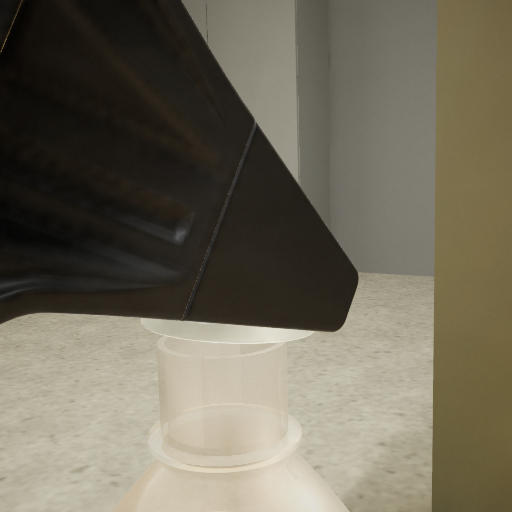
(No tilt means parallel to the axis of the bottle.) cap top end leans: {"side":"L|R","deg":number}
{"side":"R","deg":5}

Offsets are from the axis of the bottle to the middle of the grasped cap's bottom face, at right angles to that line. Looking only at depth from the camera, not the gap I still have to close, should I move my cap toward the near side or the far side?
Toward the far side.

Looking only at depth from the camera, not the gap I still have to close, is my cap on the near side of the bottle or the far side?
It's on the near side.

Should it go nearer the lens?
No

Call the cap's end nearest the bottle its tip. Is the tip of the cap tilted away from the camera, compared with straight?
No

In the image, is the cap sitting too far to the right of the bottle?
Yes

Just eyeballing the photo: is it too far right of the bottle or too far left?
It's too far right.
